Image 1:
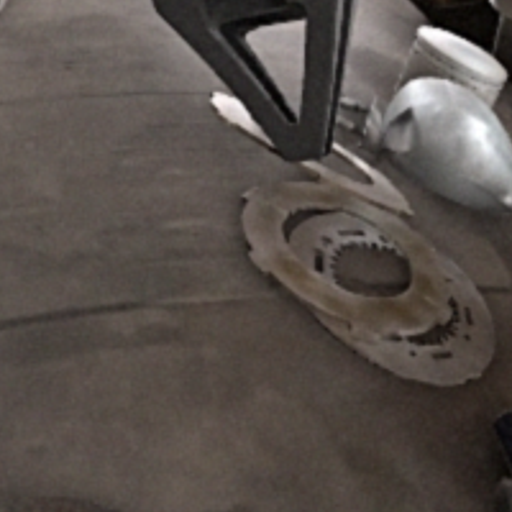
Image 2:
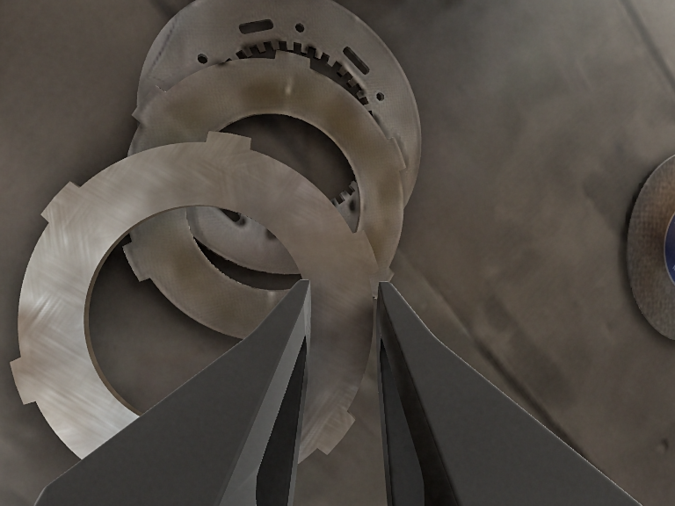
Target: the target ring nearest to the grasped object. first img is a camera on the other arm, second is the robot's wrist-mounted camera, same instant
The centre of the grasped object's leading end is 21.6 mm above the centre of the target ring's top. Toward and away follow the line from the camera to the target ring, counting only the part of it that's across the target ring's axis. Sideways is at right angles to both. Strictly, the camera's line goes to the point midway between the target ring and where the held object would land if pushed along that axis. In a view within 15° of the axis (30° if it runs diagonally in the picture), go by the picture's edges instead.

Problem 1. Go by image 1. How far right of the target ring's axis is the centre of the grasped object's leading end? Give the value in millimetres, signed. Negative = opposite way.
-31
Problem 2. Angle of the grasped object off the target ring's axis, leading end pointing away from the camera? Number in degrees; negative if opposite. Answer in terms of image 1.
-18.7
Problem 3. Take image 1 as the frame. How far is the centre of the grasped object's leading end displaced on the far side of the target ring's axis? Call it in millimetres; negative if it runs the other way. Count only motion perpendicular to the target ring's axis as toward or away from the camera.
29
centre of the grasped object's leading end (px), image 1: [310, 151]
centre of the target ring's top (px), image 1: [349, 247]
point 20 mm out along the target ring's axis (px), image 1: [365, 214]
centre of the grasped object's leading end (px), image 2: [199, 315]
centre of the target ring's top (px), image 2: [277, 203]
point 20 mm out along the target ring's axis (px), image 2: [291, 198]
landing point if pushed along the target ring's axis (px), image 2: [196, 303]
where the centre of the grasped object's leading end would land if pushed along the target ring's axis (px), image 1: [298, 187]
